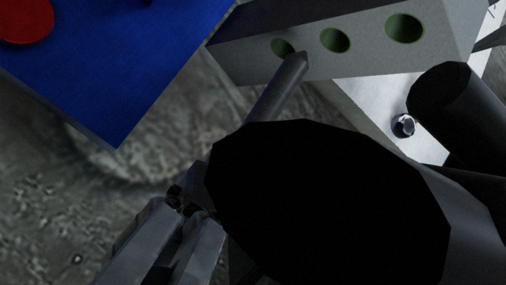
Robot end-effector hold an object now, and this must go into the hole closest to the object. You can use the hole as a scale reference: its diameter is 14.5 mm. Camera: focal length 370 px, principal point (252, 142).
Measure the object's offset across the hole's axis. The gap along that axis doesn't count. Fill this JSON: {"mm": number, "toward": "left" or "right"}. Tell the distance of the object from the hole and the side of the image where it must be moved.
{"mm": 9, "toward": "right"}
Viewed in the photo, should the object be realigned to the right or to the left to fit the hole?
Right
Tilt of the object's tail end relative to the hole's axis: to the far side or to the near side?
Far side
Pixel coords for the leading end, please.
(305, 51)
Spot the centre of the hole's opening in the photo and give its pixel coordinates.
(335, 41)
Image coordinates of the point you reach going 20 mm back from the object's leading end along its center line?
(282, 85)
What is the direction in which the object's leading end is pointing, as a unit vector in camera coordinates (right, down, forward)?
[0.54, -0.83, 0.17]
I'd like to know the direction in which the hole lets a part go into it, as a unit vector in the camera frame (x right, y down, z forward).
[0.49, -0.78, 0.39]
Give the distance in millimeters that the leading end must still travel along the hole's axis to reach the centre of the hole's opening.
13 mm
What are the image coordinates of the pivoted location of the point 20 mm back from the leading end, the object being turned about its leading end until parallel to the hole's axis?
(285, 82)
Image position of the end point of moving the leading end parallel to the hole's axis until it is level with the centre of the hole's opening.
(316, 33)
